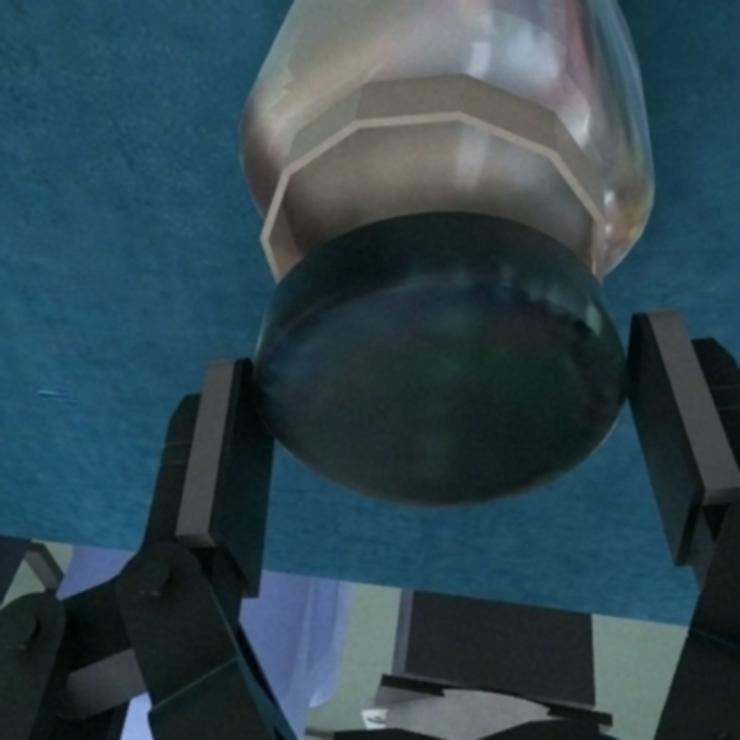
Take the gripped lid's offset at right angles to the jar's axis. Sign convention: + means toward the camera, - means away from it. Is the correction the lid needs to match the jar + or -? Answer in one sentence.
The correction is +.
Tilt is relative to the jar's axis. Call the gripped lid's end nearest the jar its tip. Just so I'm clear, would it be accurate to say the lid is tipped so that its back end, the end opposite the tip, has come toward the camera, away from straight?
Yes
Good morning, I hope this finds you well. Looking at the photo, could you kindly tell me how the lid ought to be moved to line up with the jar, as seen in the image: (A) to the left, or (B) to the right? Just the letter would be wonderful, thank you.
A
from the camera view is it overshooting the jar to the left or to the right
to the right
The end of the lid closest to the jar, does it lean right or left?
It leans left.
